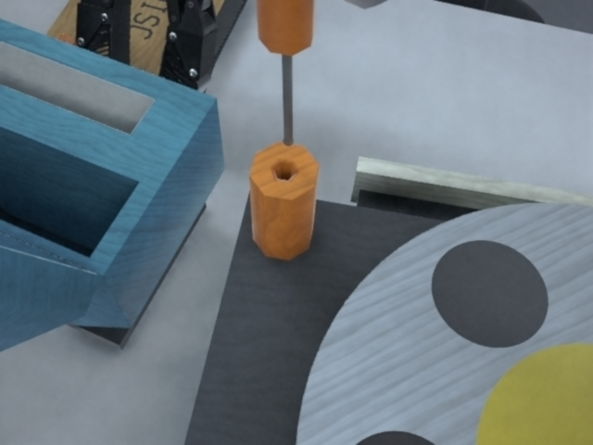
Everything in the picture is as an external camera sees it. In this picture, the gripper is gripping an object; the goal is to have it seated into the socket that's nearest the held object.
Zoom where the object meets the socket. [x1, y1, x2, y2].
[240, 70, 370, 200]
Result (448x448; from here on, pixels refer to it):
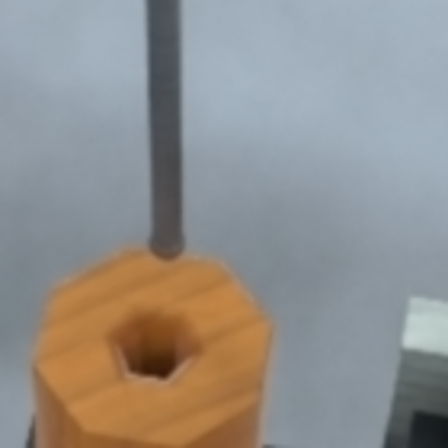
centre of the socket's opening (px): x=153, y=343
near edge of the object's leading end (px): x=167, y=268
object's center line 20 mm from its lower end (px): x=165, y=118
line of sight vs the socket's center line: 34 deg
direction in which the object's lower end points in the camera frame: [0.00, 0.48, 0.88]
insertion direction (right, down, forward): [-0.03, 0.49, 0.87]
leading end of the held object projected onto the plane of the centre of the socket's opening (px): x=166, y=293
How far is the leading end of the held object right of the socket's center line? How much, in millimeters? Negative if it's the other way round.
1.1
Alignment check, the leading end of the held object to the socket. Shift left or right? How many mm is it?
1.1 mm left
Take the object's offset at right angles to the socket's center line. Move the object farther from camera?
No
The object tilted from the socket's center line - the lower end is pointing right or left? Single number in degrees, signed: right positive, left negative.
2
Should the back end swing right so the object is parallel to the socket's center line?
yes
